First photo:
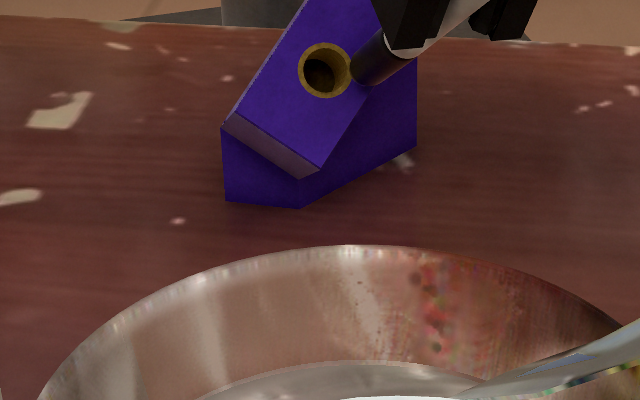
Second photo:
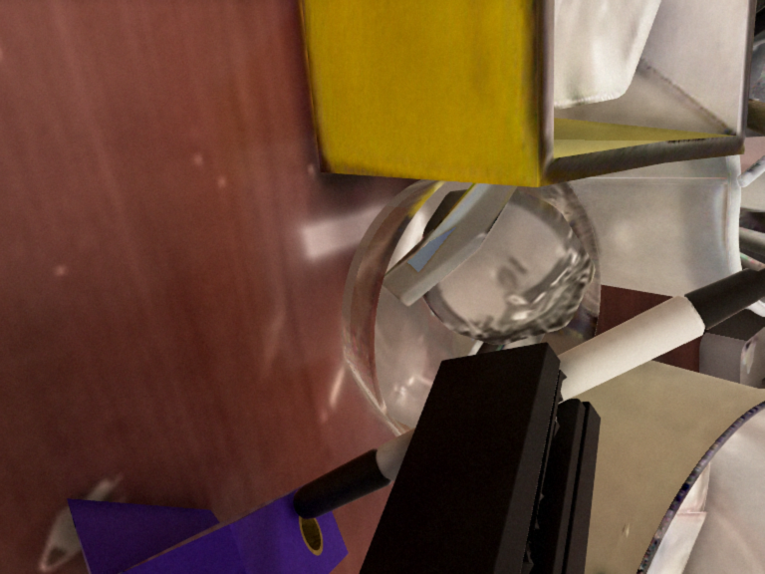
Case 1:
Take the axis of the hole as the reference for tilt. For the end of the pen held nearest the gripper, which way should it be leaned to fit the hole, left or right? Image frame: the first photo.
left
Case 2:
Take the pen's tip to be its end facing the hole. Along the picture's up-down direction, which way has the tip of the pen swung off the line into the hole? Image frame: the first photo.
Downward
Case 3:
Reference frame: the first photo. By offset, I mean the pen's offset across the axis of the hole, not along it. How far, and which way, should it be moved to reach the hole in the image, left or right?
9 mm left
